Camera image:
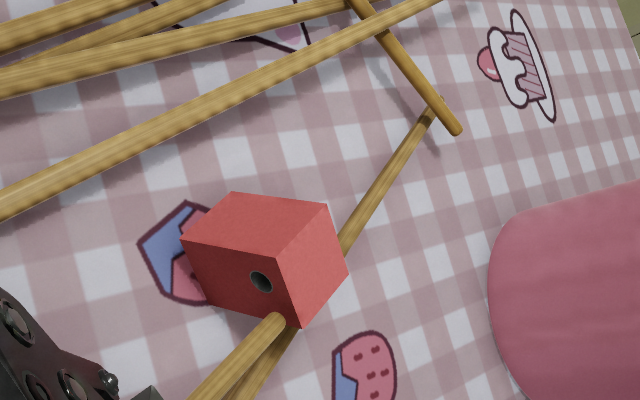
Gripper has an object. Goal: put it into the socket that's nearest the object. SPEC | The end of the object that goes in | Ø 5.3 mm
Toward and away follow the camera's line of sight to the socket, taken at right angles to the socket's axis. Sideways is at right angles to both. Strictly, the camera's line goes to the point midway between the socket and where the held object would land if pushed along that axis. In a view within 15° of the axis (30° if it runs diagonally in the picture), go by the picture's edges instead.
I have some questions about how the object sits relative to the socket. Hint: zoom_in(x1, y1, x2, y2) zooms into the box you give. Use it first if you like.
zoom_in(170, 210, 360, 400)
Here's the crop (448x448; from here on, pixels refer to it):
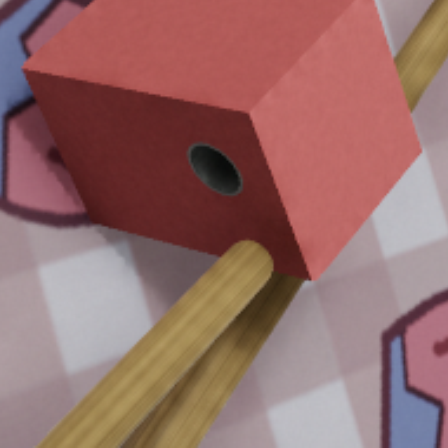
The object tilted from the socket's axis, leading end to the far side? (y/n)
Yes
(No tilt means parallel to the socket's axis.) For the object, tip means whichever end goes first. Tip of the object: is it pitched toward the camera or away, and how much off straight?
Away, 11°
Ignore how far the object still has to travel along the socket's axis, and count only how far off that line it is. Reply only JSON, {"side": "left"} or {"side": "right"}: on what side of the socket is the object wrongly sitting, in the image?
{"side": "right"}
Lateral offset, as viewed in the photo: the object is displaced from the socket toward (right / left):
Right
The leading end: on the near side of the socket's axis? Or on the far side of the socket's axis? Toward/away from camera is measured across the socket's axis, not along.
Far side
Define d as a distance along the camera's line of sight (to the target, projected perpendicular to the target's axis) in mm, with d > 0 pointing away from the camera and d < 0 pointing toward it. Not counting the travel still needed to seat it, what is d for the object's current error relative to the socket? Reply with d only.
3.5
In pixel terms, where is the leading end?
[256, 256]
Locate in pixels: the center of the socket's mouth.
[215, 169]
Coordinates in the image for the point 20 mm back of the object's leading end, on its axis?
[148, 371]
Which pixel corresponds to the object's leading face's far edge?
[245, 268]
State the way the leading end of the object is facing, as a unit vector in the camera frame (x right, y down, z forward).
[0.48, -0.43, 0.77]
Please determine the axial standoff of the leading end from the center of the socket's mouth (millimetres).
2.3 mm
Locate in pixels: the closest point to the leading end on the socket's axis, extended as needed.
[201, 183]
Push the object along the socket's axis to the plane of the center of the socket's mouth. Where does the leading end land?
[269, 242]
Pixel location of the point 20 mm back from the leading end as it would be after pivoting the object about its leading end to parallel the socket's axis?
[139, 392]
